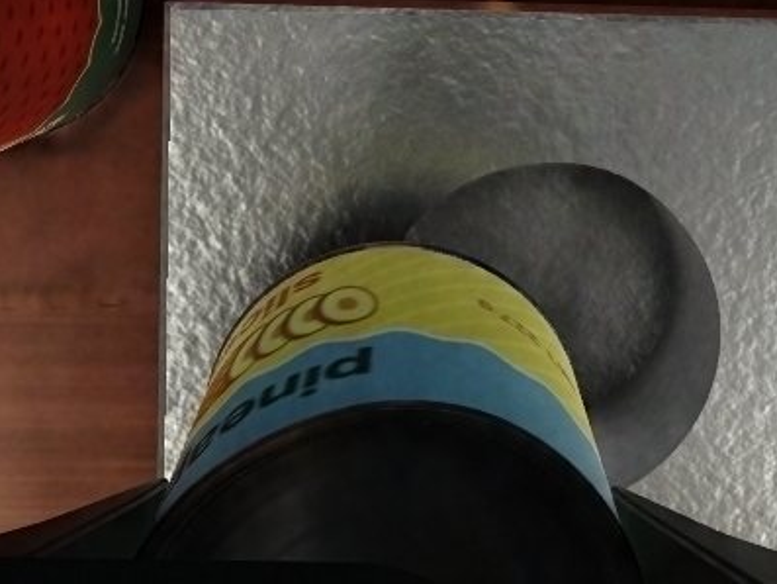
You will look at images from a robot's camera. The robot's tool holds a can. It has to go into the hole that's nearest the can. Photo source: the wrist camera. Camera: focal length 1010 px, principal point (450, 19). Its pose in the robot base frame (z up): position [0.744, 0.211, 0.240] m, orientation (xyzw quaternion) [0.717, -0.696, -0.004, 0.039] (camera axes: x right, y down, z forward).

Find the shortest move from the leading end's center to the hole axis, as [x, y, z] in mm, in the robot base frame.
[10.0, -27.8, 0.0]
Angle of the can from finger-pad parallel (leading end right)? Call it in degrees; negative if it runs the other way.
0
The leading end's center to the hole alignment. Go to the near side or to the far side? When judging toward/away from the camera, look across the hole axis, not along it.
Near side
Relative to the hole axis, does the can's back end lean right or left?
Left
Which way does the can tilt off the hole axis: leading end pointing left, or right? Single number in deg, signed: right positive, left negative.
+2
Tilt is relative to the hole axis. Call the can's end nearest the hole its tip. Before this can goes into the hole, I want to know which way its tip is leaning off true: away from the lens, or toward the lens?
Toward the lens
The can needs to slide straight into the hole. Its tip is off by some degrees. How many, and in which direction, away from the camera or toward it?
4 degrees, toward the camera.
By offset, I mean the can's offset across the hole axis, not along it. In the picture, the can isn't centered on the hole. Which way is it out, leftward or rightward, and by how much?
Leftward, 29.2 mm
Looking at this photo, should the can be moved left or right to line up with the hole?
It should be moved right.
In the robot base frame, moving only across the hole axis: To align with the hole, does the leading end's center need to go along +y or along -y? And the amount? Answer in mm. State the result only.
-y, 27.8 mm
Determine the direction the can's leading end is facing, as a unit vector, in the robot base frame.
[0.07, -0.02, -1.00]
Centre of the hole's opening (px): (546, 337)
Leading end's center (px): (394, 422)
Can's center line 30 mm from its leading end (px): (388, 534)
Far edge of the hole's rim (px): (574, 506)
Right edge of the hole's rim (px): (720, 305)
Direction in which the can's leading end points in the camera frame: [-0.02, -0.13, 0.99]
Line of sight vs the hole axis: 22°
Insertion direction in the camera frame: [-0.05, -0.06, 1.00]
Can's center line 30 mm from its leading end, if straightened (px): (393, 519)
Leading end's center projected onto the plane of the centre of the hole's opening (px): (394, 388)
